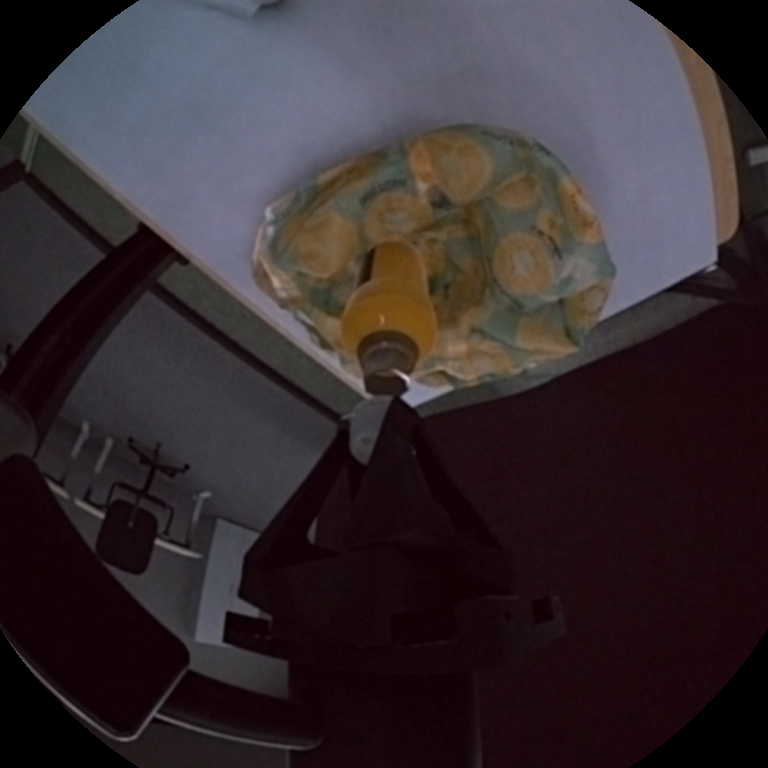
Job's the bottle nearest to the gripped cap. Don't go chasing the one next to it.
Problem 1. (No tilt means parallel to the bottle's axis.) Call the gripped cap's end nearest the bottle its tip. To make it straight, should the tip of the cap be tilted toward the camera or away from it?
The tip should be tilted 9° toward the camera.
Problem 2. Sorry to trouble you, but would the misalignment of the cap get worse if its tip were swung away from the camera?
Yes
